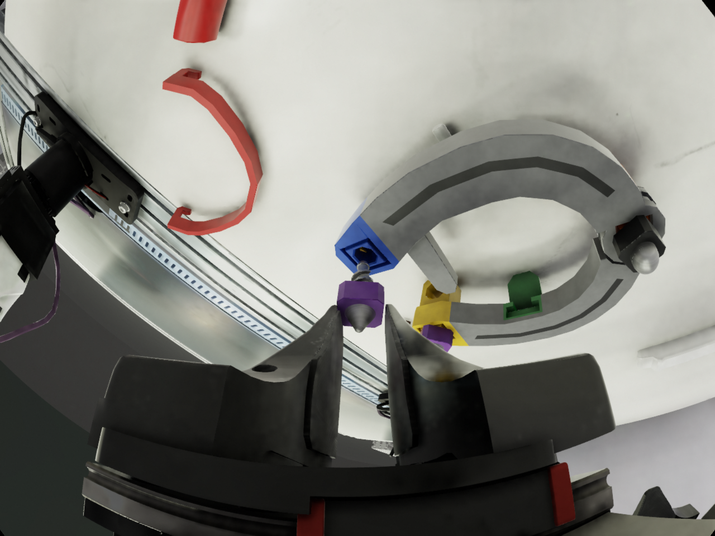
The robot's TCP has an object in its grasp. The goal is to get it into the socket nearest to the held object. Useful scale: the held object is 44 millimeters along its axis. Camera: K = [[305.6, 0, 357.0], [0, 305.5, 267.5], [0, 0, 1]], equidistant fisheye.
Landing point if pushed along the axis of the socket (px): (364, 261)
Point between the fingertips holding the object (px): (359, 301)
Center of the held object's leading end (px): (363, 263)

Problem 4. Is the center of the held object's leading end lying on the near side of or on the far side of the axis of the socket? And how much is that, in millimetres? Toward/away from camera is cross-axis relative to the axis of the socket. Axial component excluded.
Far side, 4 mm

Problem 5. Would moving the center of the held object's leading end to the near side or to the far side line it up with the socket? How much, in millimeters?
Near side, 4 mm
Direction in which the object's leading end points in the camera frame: [0.06, -0.68, 0.73]

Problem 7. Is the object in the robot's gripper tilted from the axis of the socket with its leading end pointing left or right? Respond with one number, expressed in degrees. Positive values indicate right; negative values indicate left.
-11

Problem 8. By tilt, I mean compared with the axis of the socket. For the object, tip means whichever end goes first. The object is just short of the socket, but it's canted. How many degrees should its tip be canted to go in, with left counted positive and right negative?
-11°
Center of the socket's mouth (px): (365, 256)
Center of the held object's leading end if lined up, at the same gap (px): (364, 259)
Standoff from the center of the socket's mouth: 2 mm

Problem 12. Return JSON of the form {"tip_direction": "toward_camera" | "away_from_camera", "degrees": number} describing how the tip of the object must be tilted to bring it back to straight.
{"tip_direction": "toward_camera", "degrees": 9}

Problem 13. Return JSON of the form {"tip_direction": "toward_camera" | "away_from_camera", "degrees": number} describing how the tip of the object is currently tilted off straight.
{"tip_direction": "away_from_camera", "degrees": 9}
